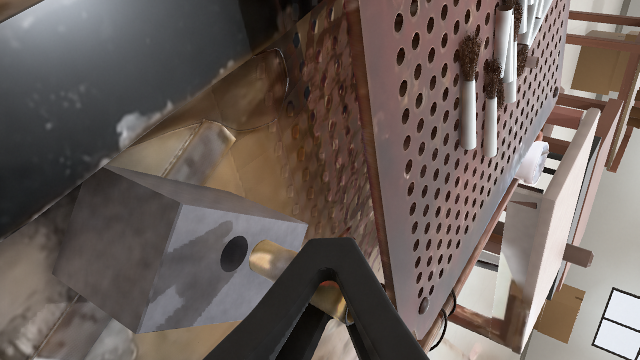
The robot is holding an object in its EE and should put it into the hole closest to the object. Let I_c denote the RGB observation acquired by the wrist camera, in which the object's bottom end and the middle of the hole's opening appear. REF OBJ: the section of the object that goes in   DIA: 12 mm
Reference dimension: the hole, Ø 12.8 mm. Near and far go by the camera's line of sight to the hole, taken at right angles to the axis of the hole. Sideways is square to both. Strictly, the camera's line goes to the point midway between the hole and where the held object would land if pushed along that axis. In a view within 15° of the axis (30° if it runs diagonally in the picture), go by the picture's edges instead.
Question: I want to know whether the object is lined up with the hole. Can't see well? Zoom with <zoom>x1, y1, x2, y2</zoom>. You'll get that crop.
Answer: <zoom>190, 160, 380, 350</zoom>
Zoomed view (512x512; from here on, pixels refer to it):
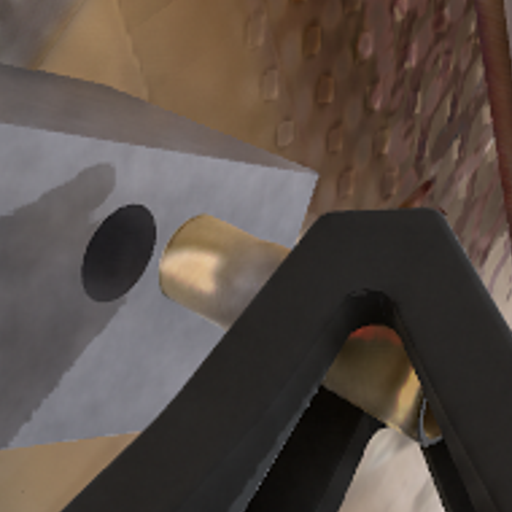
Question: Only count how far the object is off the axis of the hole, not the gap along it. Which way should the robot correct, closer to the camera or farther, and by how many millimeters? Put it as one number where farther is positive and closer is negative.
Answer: -1.6 mm
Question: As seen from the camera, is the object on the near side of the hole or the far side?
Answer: far
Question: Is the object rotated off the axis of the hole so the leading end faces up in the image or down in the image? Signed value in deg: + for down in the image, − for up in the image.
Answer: -1
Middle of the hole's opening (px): (120, 253)
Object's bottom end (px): (187, 255)
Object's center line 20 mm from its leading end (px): (318, 321)
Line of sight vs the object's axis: 57°
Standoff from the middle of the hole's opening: 7.9 mm
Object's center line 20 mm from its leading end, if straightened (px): (318, 319)
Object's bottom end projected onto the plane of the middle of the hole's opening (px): (139, 232)
